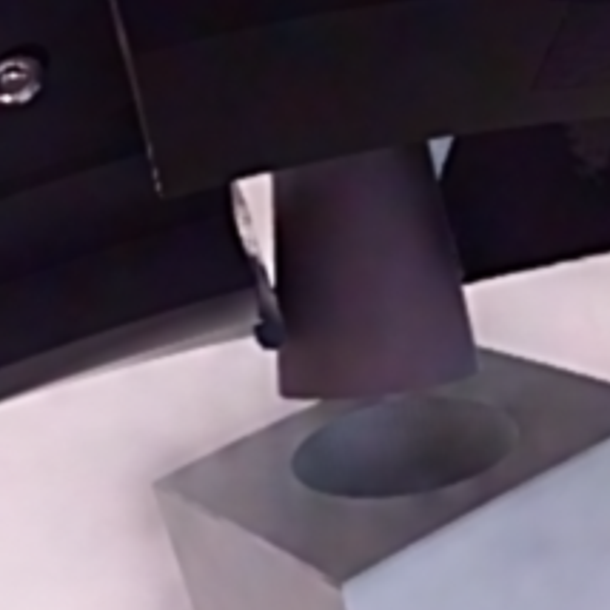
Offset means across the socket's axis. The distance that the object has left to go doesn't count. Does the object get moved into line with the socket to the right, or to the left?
right
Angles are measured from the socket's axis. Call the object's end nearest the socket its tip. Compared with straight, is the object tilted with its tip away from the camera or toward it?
It's tilted with its tip toward the camera.
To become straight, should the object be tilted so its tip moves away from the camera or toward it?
It should be tilted so its tip moves away from the camera.
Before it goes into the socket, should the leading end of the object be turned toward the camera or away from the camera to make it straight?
away
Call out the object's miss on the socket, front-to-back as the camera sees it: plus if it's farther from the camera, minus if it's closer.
+2 mm
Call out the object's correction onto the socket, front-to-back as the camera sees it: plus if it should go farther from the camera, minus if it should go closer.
-2 mm
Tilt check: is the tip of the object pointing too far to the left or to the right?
left
